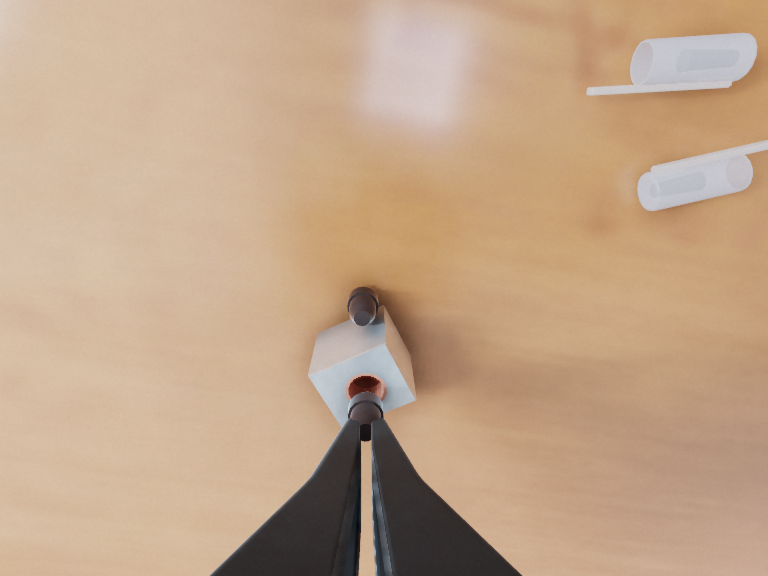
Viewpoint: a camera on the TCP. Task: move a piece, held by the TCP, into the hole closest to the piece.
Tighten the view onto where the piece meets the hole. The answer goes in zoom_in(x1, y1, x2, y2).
zoom_in(310, 340, 430, 460)
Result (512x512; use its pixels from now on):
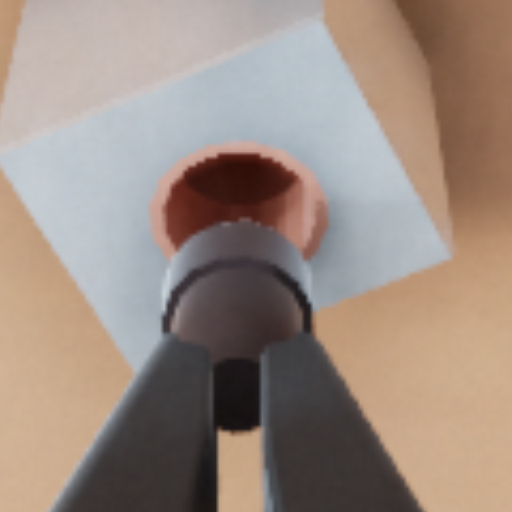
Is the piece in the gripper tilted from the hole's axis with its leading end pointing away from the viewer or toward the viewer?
Away
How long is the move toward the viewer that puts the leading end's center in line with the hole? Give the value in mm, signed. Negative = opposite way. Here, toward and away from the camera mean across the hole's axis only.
+1.6
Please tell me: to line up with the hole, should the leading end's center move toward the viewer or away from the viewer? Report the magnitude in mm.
1.6 mm toward
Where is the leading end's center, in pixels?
(238, 278)
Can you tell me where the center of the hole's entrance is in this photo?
(239, 216)
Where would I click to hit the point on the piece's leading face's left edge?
(164, 278)
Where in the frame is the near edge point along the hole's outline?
(240, 152)
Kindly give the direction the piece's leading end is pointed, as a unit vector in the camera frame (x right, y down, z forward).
[-0.03, -0.25, 0.97]
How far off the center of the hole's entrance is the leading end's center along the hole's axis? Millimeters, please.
4.2 mm
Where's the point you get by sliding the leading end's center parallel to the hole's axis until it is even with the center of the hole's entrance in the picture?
(239, 237)
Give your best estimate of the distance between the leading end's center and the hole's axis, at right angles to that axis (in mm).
1.6
